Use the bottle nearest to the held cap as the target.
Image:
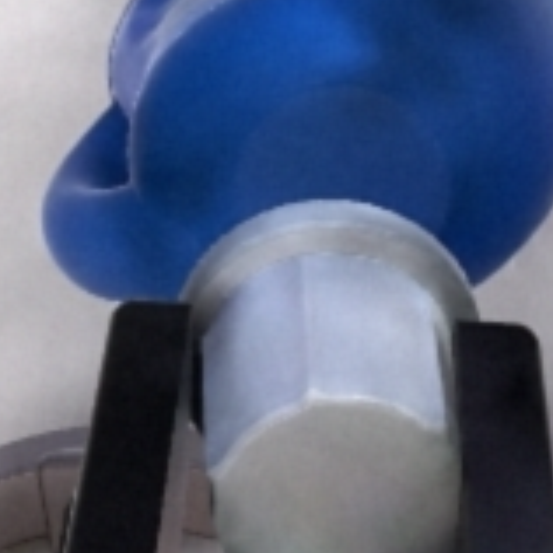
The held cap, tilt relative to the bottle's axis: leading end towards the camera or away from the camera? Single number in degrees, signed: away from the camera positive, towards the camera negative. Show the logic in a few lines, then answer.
If it were straight, the held cap would be seen about 22° from end-on
It's seen about 32° from end-on
Its tail end leans 32 - 22 = 10° away from the camera, so its leading end points towards the camera
=> -10
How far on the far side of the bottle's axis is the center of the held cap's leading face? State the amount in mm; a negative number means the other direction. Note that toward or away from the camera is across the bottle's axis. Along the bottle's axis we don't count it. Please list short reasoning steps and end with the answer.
Leading end at x=325, y=332, bottle at x=338, y=190
Gap along the axis ≈ 35.5 mm
Pushed straight on, it lands at x=337, y=204
Its miss has a component of 14.6 px away from the camera
Scale that way ≈ 9.05 px/mm
Offset = 14.6 / 9.05 = 1.6 mm
=> 1.6
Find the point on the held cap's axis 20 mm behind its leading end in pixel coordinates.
x=338, y=477
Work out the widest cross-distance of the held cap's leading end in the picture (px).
305 px
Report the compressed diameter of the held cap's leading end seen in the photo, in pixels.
262 px
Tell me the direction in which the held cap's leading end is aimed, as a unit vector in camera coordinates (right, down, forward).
[-0.02, -0.36, 0.93]
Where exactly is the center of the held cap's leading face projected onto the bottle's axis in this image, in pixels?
x=327, y=314
